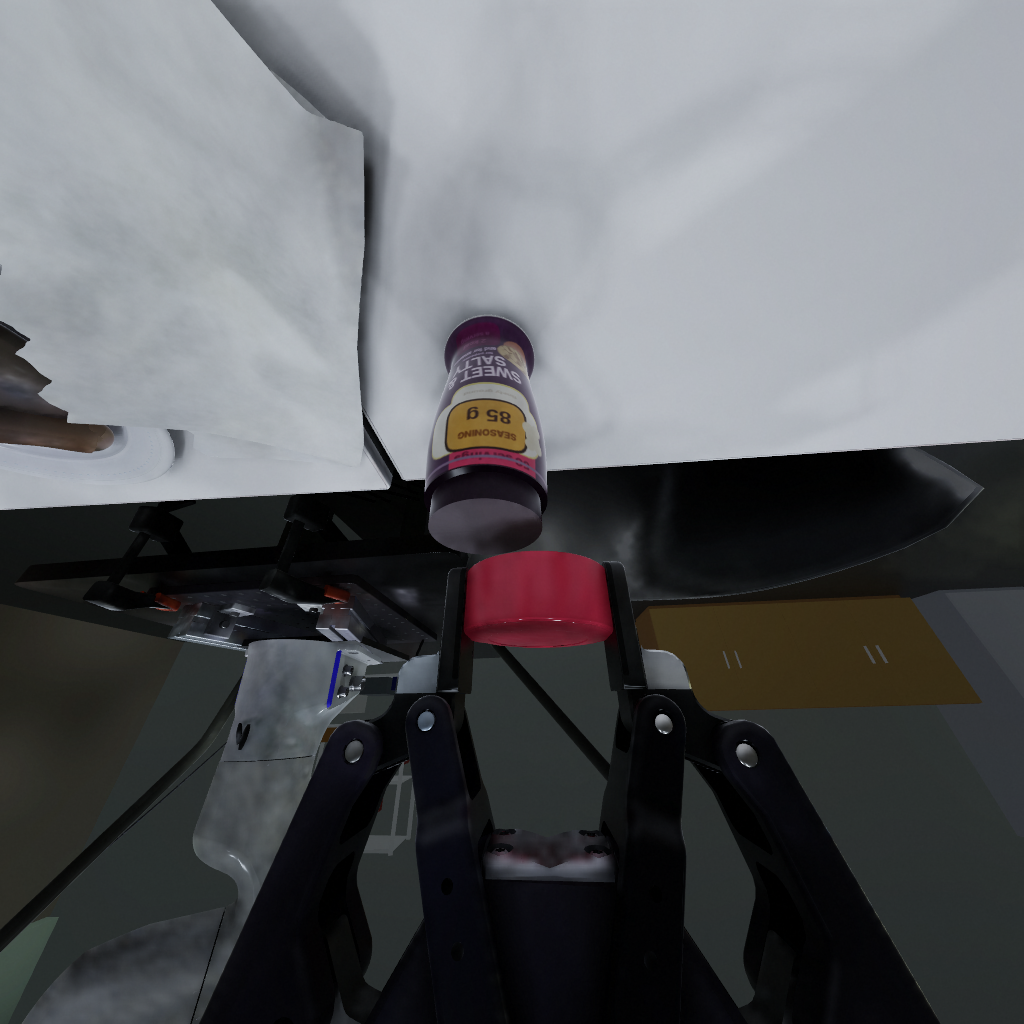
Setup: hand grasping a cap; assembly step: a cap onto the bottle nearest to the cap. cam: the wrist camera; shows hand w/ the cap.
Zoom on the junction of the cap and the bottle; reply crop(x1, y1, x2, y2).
crop(360, 390, 680, 710)
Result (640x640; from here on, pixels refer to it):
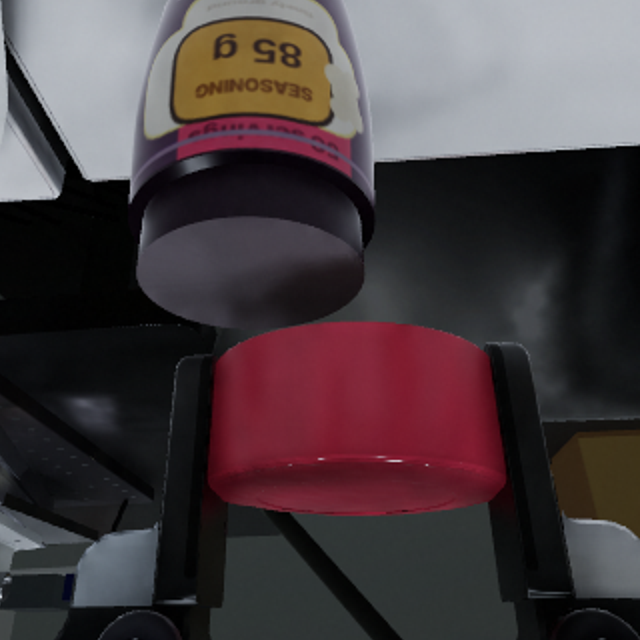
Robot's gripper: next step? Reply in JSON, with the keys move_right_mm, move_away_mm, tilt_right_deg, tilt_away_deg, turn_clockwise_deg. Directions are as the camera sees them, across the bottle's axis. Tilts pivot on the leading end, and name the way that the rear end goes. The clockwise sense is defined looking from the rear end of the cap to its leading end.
{"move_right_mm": -17.9, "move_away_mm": -6.3, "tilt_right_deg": 2, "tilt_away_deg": -2, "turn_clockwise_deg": 0}
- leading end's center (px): [351, 375]
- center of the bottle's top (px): [252, 281]
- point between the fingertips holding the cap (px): [350, 356]
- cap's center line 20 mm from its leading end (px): [355, 492]
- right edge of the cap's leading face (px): [488, 376]
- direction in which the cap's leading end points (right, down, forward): [0.01, -0.86, 0.51]
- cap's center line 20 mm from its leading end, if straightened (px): [359, 491]
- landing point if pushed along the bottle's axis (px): [346, 295]
